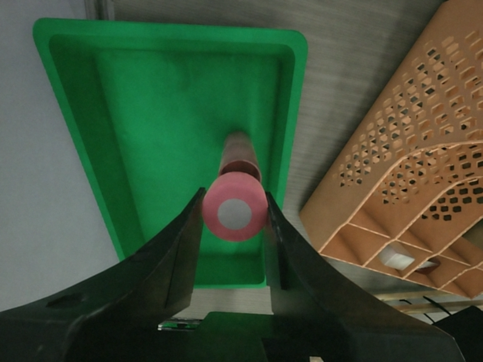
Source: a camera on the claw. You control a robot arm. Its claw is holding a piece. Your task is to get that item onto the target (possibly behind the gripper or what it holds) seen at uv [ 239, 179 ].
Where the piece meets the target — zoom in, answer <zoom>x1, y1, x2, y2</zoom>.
<zoom>180, 150, 290, 260</zoom>
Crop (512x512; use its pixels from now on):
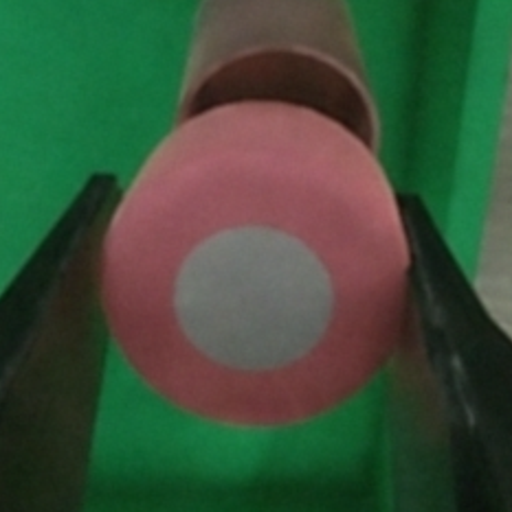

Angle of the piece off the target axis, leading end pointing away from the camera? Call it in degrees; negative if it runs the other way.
11

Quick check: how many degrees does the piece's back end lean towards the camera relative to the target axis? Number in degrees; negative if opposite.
11

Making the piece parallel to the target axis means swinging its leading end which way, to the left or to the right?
Left
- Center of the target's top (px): (277, 139)
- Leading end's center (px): (262, 231)
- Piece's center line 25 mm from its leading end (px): (253, 300)
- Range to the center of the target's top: 17.5 cm
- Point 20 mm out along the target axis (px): (279, 190)
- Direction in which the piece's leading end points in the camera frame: [0.02, -0.28, 0.96]
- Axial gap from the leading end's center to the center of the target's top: 35 mm
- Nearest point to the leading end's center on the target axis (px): (281, 235)
